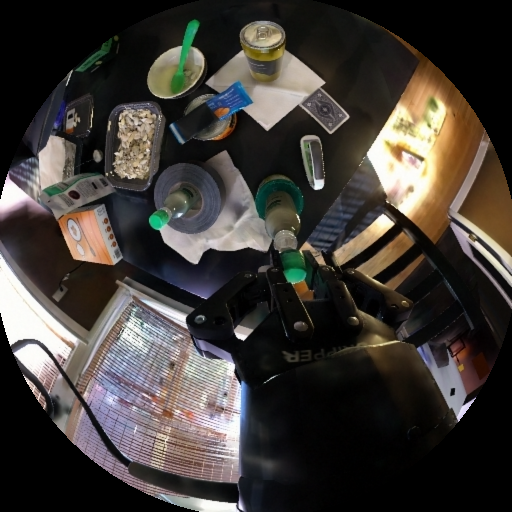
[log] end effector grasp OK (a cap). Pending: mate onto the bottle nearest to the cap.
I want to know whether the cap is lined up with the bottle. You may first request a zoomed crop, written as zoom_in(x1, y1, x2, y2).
zoom_in(230, 200, 330, 300)
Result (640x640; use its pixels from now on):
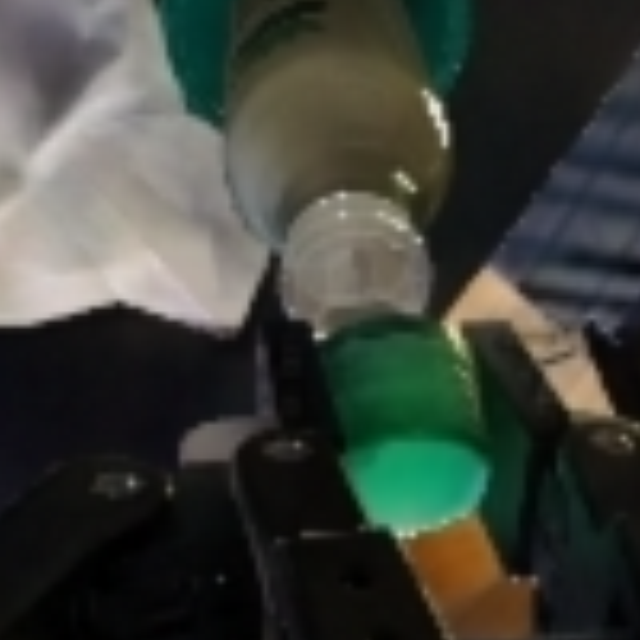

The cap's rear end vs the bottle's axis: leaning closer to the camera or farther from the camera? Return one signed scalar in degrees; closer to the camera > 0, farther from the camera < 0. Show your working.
Leading end at (386, 371)
20 mm back along its center line: (403, 485)
If it were straight, that would be at (399, 460)
The difference has a component of 29.0 px farther from the camera
At about 5.61 px/mm, that's 29.0 / 5.61 = 5.2 mm
Its rear end leans asin(5.2 / 20) = 15° that way, so its leading end points closer to the camera
Answer: -15

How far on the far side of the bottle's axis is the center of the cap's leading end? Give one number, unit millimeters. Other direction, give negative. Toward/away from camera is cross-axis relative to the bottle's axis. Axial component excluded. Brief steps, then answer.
Leading end at (386, 371), bottle at (364, 346)
Gap along the axis ≈ 9.6 mm
Pushed straight on, it lands at (381, 334)
Its miss has a component of 9.3 px closer to the camera
Scale that way ≈ 5.38 px/mm
Offset = 9.3 / 5.38 = 1.7 mm
Answer: -1.7

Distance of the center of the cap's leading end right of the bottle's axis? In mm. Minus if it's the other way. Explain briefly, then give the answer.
Leading end at (386, 371), bottle at (364, 346)
Gap along the axis ≈ 9.6 mm
Pushed straight on, it lands at (381, 334)
Its miss has a component of 18.4 px right
Scale that way ≈ 6.5 px/mm
Offset = 18.4 / 6.5 = 2.8 mm
Answer: +2.8

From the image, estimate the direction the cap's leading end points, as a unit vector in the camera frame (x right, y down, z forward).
[0.00, -0.76, 0.65]

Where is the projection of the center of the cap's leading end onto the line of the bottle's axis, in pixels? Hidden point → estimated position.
(368, 383)
